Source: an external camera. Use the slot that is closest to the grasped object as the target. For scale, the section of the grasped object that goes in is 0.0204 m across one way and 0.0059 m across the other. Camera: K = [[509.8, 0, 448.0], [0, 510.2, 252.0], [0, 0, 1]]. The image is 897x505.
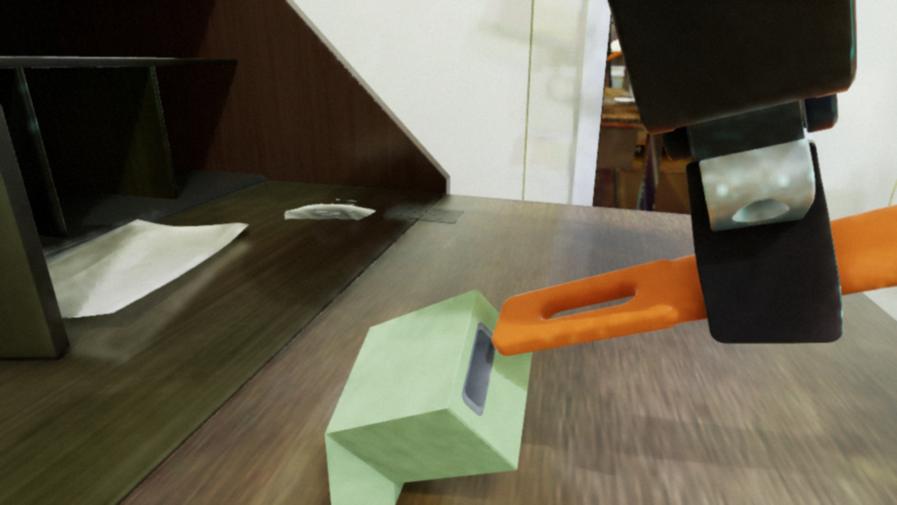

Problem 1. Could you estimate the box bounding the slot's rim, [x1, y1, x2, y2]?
[463, 326, 494, 410]
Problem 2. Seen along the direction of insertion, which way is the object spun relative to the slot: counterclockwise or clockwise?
It's spun clockwise.
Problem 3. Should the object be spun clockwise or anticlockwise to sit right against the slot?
anticlockwise
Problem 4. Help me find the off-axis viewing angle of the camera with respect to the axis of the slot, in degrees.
56 degrees
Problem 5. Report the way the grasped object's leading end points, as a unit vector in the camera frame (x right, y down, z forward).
[-0.80, 0.26, 0.54]
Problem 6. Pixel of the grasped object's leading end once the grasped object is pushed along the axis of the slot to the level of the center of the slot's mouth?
[484, 331]
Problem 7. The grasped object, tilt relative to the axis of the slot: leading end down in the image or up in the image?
up
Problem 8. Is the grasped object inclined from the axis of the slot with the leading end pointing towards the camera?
yes
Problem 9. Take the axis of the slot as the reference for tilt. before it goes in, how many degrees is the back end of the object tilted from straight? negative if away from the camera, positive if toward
-2°
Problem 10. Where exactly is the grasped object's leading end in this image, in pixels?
[500, 327]
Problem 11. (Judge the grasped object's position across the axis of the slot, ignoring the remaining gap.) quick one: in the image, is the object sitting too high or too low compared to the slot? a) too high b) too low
a
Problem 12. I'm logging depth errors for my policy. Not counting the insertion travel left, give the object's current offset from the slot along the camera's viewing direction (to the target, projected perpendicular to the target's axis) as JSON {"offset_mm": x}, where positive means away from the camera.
{"offset_mm": 6.8}
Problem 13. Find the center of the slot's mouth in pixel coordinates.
[480, 366]
